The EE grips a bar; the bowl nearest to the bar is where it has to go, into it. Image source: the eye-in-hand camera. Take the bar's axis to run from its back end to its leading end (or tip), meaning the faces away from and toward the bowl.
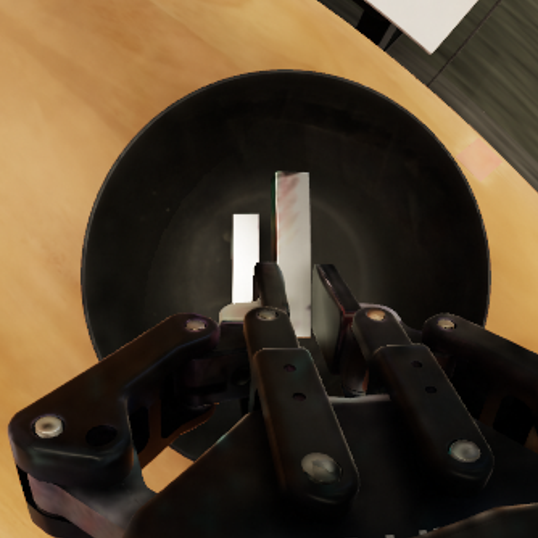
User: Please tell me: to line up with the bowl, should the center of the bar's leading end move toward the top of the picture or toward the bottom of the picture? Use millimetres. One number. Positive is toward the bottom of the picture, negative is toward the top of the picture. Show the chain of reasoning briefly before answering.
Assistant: Leading end at (288, 256), bowl at (299, 269)
Gap along the axis ≈ 9.5 mm
Pushed straight in, it lands at (284, 259)
Its miss has a component of 11.2 px toward the top of the picture
Scale that way ≈ 2.59 px/mm
Offset = 11.2 / 2.59 = 4.3 mm
So: 4.3
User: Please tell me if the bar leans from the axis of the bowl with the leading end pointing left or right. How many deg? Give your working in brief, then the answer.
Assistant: Leading end at (288, 256)
10 mm back along its center line: (293, 253)
If it were straight, that would be at (292, 252)
The difference has a component of 1.0 px right
At about 2.84 px/mm, that's 1.0 / 2.84 = 0.4 mm
Its back end leans asin(0.4 / 10) = 2° that way, so its leading end points left
So: left, 2 degrees
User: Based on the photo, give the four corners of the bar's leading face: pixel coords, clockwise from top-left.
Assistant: (270, 178), (303, 179), (304, 335), (270, 336)
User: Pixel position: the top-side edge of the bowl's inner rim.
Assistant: (288, 72)
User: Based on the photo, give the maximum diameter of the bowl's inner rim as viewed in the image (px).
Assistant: 407 px
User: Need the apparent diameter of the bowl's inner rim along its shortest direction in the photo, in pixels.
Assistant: 401 px
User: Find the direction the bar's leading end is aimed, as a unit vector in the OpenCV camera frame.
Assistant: [0.02, 0.18, 0.98]
